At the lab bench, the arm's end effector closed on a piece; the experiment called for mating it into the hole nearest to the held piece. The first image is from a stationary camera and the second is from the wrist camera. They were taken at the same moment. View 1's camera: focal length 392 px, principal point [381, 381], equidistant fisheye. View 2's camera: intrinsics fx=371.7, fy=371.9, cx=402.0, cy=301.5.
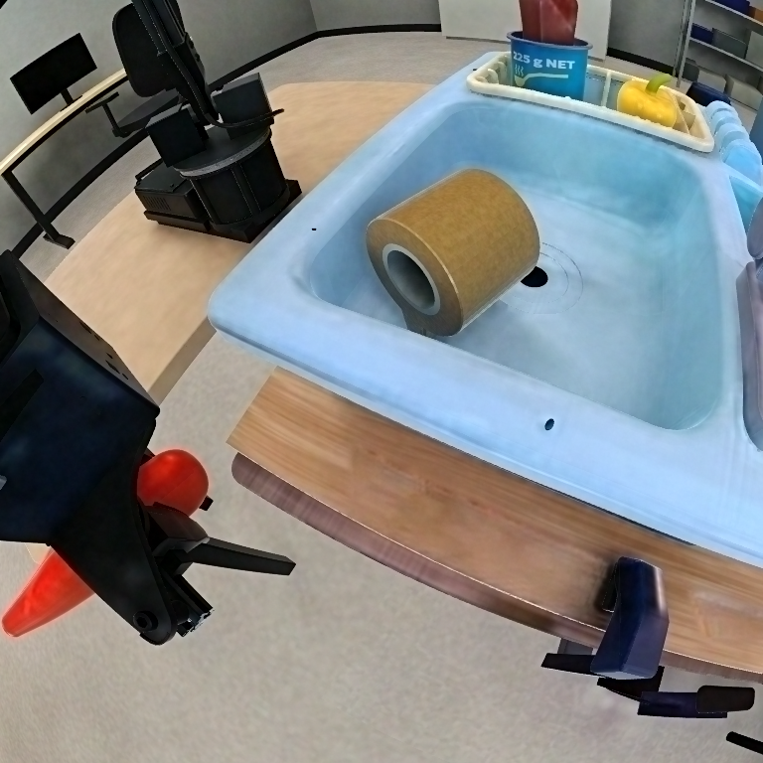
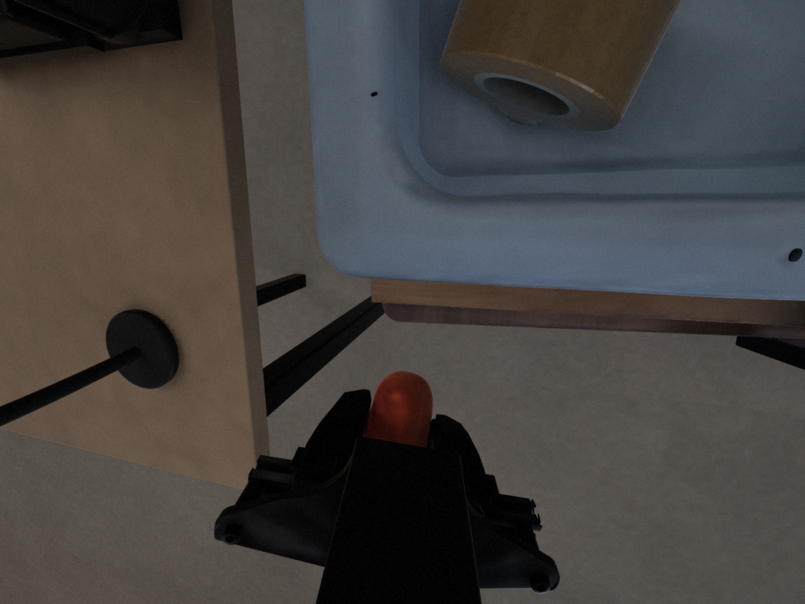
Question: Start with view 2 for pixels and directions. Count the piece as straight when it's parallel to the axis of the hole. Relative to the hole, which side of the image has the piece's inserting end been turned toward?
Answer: Left
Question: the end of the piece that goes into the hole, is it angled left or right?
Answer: left
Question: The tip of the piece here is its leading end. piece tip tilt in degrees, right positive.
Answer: -12
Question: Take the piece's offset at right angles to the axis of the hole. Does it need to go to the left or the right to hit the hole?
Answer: right
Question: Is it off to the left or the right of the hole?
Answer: left
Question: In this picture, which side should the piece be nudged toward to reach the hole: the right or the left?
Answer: It should be nudged toward the right.
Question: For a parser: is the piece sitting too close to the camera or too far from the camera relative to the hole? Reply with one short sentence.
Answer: It is too far from the camera.
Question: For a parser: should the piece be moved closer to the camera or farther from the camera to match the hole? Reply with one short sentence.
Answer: It should be moved closer to the camera.
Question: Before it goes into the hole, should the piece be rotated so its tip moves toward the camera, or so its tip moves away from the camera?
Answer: It should be rotated so its tip moves toward the camera.
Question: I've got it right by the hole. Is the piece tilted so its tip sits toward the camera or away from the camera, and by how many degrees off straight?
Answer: Tip away from the camera, 22°
